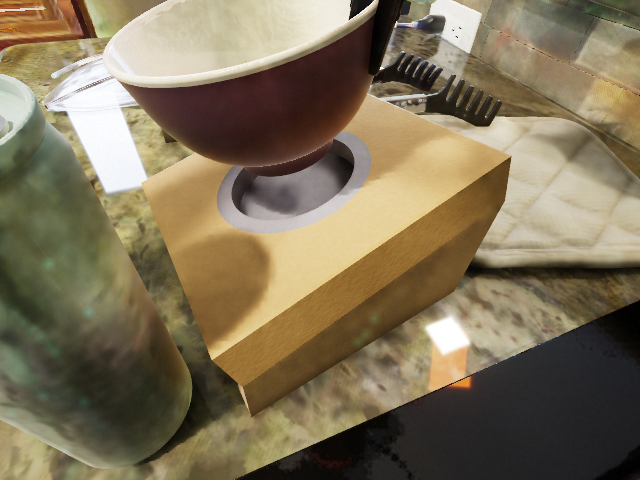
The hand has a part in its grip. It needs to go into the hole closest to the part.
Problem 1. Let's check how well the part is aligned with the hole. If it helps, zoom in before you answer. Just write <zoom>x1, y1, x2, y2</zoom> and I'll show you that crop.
<zoom>90, 0, 480, 390</zoom>
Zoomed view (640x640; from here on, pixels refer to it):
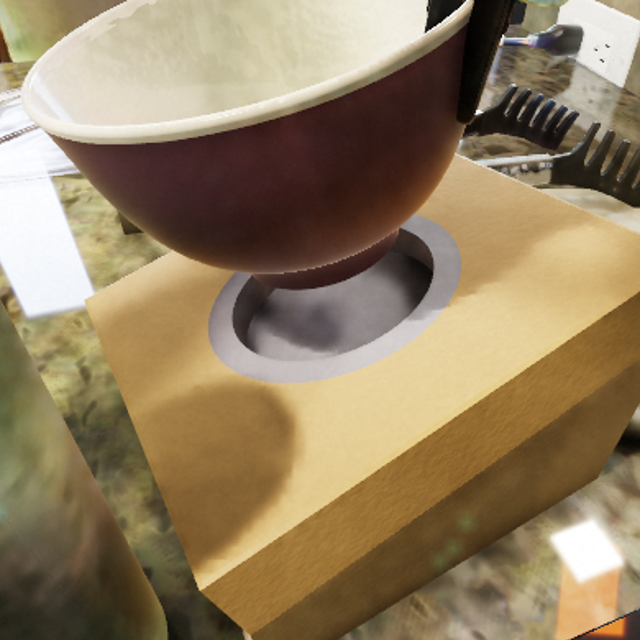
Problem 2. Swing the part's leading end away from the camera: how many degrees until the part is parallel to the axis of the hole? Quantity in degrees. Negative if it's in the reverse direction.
-3
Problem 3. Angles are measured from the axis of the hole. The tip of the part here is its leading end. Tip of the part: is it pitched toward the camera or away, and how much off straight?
Away, 3°
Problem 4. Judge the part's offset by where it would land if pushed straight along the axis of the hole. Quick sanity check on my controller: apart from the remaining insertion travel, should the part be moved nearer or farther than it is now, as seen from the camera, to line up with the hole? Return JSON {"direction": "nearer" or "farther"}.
{"direction": "nearer"}
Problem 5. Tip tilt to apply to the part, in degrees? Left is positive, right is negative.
-3°
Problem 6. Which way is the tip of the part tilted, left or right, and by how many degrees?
Left, 3 degrees
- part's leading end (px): (320, 237)
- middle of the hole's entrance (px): (330, 285)
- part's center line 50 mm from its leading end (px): (270, 76)
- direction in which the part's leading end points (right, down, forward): [0.19, 0.64, 0.75]
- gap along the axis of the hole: 14.1 mm
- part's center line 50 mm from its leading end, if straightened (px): (258, 76)
